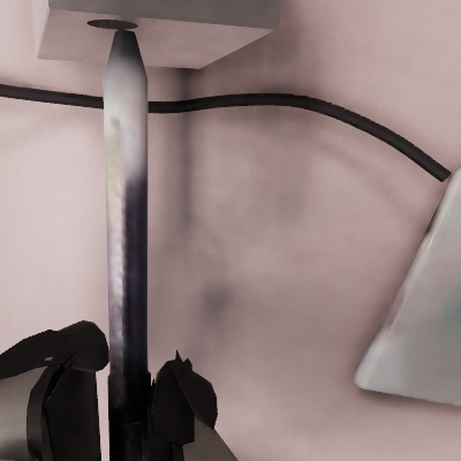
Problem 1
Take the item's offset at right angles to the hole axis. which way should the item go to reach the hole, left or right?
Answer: left
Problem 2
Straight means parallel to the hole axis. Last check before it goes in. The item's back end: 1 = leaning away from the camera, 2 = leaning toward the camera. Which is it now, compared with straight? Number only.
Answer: 2
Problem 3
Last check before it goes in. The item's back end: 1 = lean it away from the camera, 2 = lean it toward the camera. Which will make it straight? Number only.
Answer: 1
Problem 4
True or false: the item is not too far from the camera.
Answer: False
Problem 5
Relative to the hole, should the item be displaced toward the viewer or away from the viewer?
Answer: Toward the viewer
